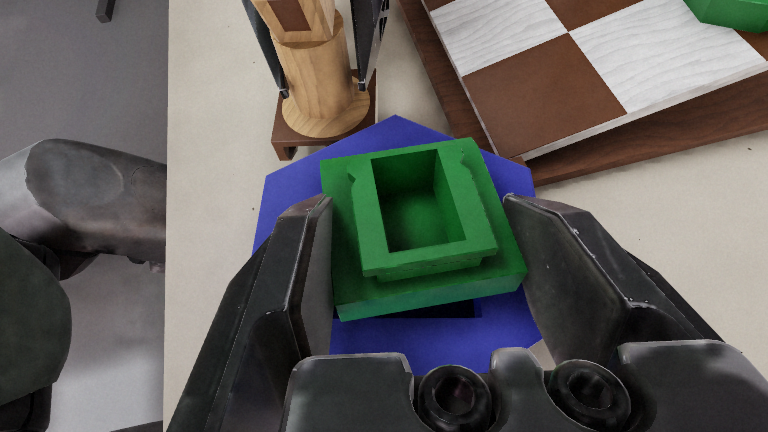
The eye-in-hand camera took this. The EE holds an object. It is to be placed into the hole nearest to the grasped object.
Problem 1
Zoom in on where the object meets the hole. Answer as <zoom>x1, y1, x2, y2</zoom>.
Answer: <zoom>270, 40, 610, 380</zoom>
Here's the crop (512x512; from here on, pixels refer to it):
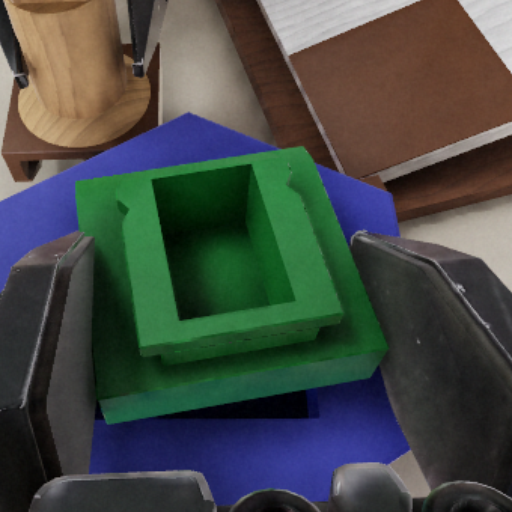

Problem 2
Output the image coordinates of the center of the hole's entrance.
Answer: (189, 302)

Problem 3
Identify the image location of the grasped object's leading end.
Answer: (213, 287)

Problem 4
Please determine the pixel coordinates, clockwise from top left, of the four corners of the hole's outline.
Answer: (83, 208), (296, 202), (319, 418), (63, 419)

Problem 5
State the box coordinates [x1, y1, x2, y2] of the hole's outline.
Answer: [63, 202, 319, 419]

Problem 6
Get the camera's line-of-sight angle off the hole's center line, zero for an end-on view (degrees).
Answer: 25°

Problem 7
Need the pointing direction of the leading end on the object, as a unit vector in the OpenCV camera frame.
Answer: [0.04, 0.54, 0.84]

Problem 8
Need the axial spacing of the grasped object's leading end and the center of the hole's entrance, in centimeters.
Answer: 0.65 cm

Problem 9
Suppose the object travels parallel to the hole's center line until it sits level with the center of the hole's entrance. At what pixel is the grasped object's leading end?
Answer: (213, 301)

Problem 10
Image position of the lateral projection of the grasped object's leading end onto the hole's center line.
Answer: (188, 287)

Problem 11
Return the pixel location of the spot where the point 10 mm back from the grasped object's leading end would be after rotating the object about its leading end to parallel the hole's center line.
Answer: (213, 261)

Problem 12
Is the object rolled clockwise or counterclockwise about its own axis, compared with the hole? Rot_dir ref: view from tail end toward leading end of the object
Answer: counterclockwise

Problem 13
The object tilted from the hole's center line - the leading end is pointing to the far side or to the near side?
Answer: near side

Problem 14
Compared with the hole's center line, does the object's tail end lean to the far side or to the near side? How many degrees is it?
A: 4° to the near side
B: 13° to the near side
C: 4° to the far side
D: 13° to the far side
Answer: C

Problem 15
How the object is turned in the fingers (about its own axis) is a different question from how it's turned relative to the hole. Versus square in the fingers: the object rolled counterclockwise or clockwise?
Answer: counterclockwise

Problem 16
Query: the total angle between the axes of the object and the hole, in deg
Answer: 5°
